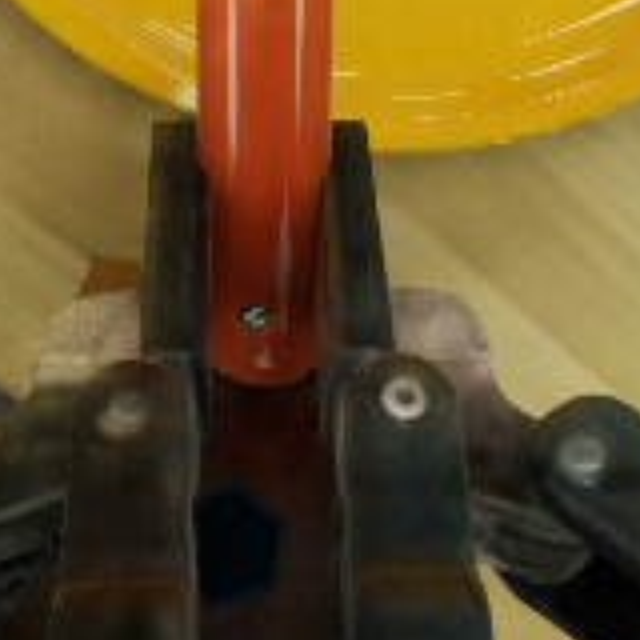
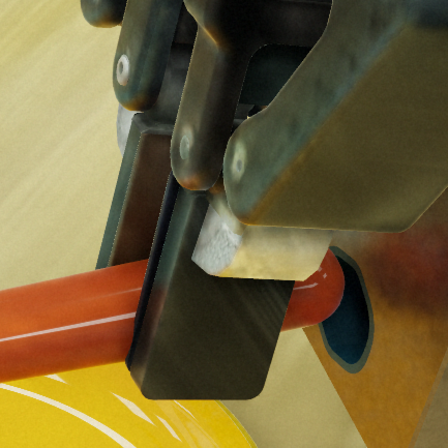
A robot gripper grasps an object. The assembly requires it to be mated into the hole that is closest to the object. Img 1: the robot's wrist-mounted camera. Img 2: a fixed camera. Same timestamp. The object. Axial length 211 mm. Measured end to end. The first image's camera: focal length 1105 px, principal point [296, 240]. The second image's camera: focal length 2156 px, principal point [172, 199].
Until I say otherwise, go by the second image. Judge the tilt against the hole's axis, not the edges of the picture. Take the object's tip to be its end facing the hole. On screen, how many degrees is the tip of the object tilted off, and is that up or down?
8°, up
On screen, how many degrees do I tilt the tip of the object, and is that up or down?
8°, down
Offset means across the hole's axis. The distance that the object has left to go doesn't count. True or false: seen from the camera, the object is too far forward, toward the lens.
True
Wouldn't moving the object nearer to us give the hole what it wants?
No
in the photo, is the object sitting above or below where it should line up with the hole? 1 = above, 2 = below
1
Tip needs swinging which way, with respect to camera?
Away from the camera.
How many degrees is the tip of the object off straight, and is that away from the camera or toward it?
6°, toward the camera
